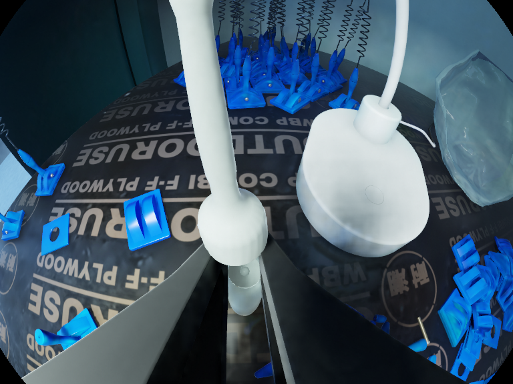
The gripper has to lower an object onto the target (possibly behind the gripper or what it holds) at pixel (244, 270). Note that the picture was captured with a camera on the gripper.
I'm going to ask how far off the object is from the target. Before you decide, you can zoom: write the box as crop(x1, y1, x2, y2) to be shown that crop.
crop(170, 160, 330, 320)
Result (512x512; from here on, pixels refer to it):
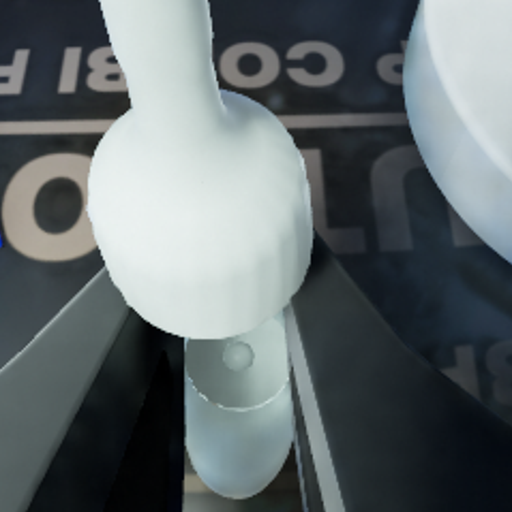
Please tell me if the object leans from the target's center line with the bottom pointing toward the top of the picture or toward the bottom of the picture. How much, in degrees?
down, 4°
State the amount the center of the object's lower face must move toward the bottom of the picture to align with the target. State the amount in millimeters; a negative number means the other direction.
3.9
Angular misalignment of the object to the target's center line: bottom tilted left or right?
right
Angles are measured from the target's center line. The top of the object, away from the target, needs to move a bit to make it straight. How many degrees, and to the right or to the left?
4° to the right
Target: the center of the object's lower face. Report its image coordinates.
[209, 244]
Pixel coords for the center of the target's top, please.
[238, 353]
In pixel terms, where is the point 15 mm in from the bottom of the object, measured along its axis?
[186, 147]
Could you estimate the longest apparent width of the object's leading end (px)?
204 px
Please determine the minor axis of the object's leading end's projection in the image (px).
179 px
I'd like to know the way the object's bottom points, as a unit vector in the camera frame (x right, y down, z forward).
[0.02, 0.63, 0.78]
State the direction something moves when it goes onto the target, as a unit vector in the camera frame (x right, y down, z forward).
[-0.04, 0.57, 0.82]
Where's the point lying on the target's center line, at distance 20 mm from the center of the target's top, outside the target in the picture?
[235, 307]
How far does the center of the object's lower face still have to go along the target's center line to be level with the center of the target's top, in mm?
Hard to tell from nearly end-on: probably 22 to 33 mm. A look from the side would settle it.
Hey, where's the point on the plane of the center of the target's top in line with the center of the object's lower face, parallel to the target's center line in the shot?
[220, 322]
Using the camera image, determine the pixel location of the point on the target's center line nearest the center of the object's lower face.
[234, 286]
